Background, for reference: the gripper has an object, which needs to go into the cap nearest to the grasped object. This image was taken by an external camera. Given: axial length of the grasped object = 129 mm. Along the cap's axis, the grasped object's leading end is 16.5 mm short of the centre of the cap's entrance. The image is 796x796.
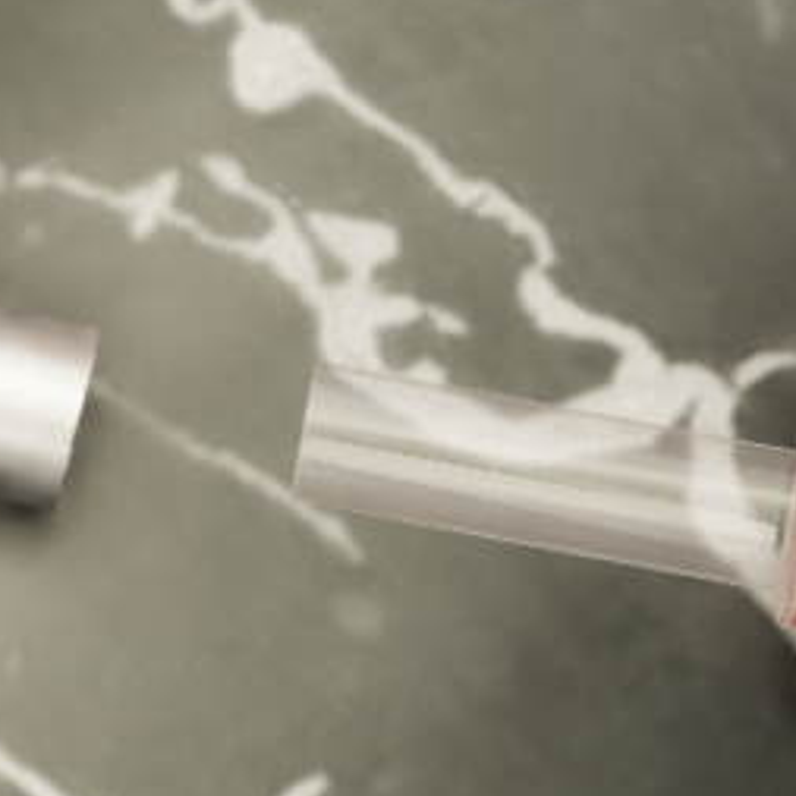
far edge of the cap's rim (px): [75, 420]
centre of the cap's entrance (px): [77, 421]
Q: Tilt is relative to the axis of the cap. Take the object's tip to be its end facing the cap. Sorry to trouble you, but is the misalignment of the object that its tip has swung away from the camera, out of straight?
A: Yes
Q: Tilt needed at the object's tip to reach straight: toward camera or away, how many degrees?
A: Toward, 6°
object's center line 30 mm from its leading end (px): [705, 507]
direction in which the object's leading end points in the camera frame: [-0.98, -0.19, 0.10]
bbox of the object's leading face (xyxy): [290, 361, 317, 498]
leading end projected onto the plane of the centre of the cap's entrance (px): [88, 375]
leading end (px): [304, 429]
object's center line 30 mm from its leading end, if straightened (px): [695, 527]
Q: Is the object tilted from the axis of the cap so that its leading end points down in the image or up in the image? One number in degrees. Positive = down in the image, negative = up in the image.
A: 3
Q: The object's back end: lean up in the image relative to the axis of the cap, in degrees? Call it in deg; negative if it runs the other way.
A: 3
